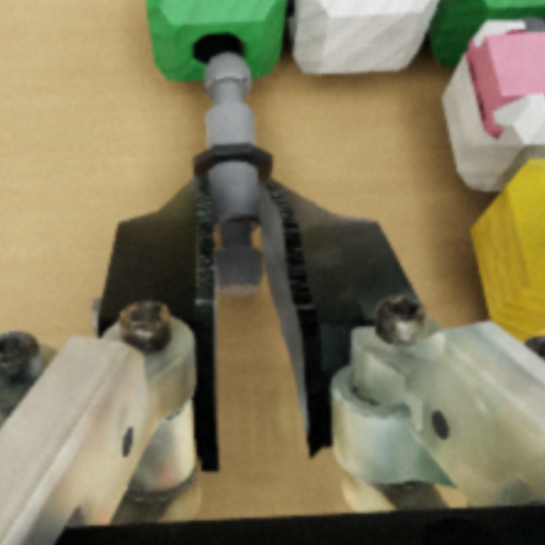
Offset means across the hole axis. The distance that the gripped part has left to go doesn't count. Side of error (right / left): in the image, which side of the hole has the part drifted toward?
Right
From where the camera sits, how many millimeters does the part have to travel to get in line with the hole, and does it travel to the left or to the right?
2 mm, to the left
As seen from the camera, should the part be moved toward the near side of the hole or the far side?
near
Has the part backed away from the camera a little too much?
Yes
